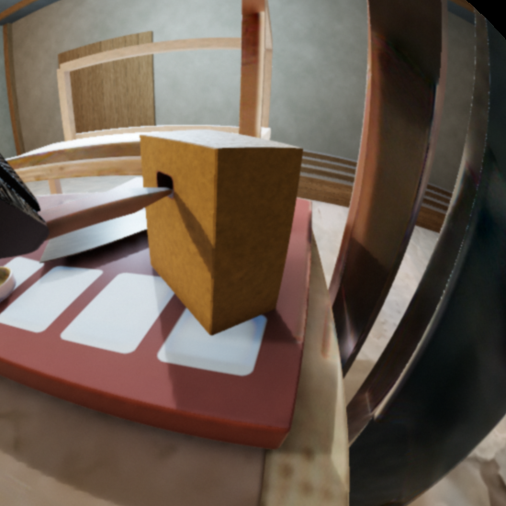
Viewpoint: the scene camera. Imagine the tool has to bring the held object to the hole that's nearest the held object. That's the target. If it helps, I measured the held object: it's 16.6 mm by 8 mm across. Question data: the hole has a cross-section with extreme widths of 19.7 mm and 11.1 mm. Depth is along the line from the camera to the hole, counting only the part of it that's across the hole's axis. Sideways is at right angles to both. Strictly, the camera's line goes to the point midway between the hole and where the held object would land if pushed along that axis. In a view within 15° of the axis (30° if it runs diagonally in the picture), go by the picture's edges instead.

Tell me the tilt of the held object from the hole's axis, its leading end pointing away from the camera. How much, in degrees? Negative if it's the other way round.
+5
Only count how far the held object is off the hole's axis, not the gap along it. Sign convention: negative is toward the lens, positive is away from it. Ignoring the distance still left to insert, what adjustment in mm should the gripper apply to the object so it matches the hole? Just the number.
8
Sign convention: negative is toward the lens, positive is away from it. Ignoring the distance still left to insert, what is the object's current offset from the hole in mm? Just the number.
-8
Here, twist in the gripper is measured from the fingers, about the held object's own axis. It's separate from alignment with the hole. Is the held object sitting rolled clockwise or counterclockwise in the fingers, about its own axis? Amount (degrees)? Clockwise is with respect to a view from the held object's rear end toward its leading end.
Counterclockwise, 4°
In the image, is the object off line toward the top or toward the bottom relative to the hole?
Toward the bottom
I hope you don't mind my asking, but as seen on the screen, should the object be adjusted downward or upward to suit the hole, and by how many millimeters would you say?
Upward, 3 mm
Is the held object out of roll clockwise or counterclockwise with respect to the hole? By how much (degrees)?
Clockwise, 5°
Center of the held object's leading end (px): (171, 190)
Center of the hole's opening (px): (164, 184)
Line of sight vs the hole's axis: 68°
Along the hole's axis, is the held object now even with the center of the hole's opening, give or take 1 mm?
Yes
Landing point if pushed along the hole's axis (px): (172, 190)
